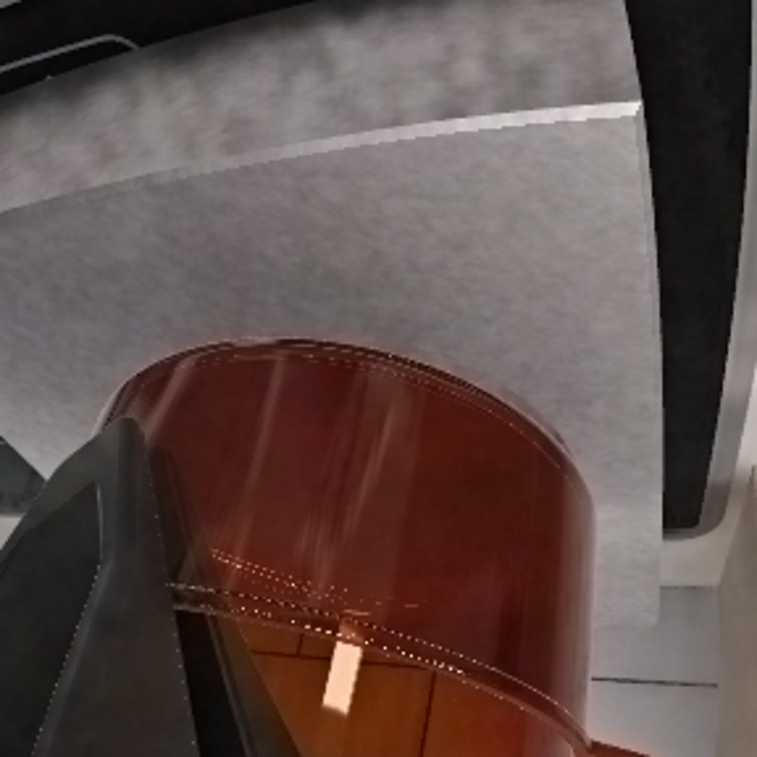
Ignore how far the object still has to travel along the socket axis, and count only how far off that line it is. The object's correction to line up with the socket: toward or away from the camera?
Away
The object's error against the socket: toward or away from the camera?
Toward
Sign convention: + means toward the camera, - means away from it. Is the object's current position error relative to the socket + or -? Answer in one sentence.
The error is +.
